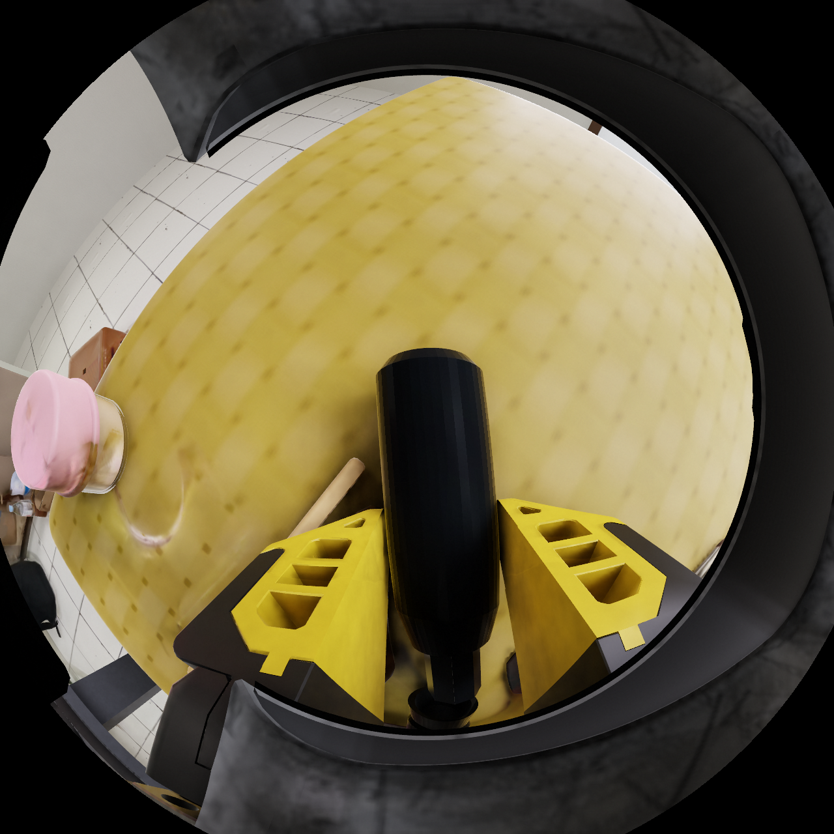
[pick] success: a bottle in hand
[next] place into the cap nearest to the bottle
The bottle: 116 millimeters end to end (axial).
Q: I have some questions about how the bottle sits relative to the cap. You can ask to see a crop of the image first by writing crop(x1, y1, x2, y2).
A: crop(330, 510, 590, 770)
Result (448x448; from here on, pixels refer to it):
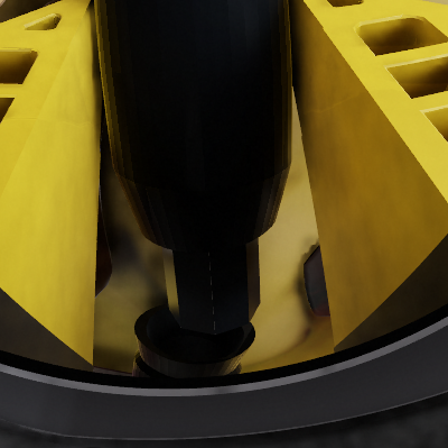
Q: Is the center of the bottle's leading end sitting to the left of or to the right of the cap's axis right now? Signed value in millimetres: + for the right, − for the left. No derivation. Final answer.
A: +3.0
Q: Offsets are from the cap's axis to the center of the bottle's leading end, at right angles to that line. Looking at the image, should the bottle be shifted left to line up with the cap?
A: Yes
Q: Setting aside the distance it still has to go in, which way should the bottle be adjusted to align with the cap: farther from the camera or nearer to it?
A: Farther
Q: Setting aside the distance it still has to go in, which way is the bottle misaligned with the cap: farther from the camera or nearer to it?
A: Nearer
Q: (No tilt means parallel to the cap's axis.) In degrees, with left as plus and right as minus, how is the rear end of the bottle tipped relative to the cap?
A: +11°
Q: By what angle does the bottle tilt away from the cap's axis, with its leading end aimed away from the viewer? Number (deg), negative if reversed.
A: +3
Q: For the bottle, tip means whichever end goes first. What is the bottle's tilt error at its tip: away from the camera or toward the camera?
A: The tip is off by 3° away from the camera.
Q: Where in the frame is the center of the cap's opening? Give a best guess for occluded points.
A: x=195, y=331
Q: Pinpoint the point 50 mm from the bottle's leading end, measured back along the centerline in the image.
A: x=201, y=98
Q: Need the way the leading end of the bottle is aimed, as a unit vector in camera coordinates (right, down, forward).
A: [0.08, 0.98, -0.16]
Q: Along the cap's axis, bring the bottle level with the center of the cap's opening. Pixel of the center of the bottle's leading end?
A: x=208, y=337
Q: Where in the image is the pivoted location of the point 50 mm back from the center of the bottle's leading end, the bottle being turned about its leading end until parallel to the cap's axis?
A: x=251, y=96
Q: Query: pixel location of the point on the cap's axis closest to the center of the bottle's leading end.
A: x=201, y=301
